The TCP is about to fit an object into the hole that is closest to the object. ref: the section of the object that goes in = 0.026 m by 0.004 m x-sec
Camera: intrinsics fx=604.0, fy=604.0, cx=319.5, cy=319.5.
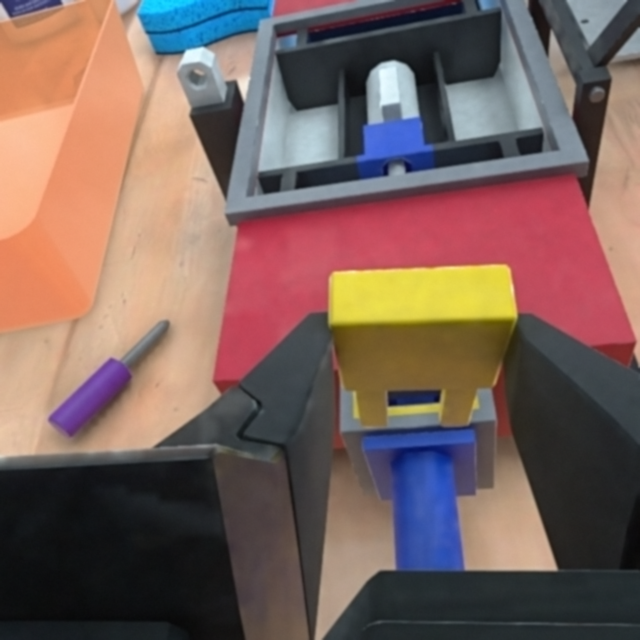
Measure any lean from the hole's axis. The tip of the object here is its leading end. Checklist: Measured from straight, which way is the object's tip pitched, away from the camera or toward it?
The tip is pitched 9° away from the camera.

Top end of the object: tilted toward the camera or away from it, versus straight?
Toward

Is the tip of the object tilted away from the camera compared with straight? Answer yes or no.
yes

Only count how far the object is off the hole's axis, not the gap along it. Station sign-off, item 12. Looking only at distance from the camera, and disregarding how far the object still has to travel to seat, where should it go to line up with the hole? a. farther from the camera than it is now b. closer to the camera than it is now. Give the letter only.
a

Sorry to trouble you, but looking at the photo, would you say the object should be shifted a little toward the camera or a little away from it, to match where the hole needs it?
away

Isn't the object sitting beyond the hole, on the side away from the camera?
No

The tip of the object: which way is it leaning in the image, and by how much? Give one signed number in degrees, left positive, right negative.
5°

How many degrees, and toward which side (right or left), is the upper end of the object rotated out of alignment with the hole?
5° to the right

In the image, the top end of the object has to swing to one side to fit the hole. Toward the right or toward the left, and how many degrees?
Toward the left, 5°
